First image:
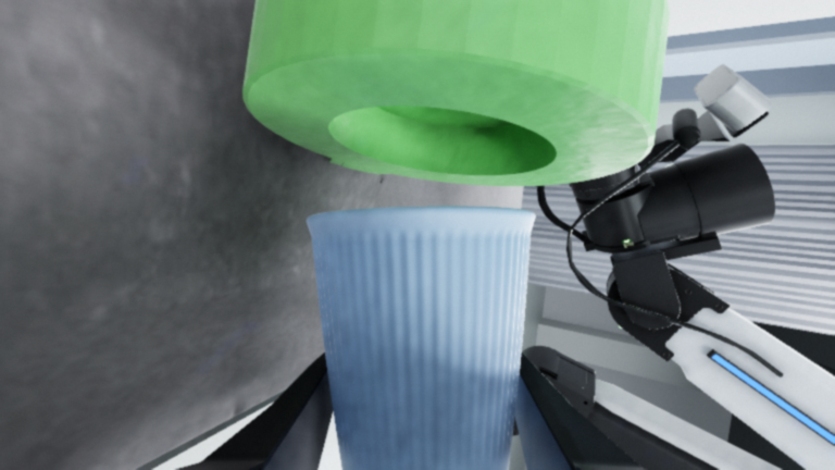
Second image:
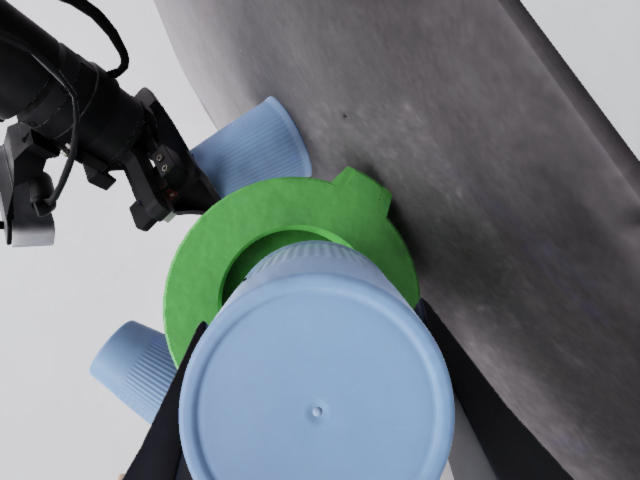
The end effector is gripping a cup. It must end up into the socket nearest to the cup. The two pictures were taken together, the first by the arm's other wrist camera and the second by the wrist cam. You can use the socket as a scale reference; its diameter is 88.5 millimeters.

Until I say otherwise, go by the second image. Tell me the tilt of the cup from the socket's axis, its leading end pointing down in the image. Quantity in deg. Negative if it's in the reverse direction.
-1
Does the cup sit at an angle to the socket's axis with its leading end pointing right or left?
Right
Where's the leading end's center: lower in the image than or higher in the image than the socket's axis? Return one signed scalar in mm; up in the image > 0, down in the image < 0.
-8
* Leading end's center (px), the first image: (420, 217)
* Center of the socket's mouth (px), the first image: (440, 150)
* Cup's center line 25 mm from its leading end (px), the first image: (421, 283)
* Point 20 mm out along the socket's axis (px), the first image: (433, 199)
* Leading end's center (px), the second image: (315, 325)
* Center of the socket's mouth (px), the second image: (299, 303)
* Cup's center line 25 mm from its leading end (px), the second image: (316, 335)
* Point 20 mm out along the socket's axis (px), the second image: (303, 306)
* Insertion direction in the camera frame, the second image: [-0.16, 0.09, 0.98]
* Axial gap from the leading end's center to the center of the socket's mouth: 29 mm
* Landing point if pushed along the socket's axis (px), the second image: (307, 318)
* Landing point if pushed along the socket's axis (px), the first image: (430, 143)
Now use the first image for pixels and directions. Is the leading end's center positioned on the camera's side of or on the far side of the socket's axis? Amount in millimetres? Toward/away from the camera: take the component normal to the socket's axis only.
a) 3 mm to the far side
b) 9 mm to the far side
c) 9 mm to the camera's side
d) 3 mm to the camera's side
c
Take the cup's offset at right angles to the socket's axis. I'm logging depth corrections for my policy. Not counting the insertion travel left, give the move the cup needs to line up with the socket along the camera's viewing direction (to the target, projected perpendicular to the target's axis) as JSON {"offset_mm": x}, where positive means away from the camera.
{"offset_mm": 9}
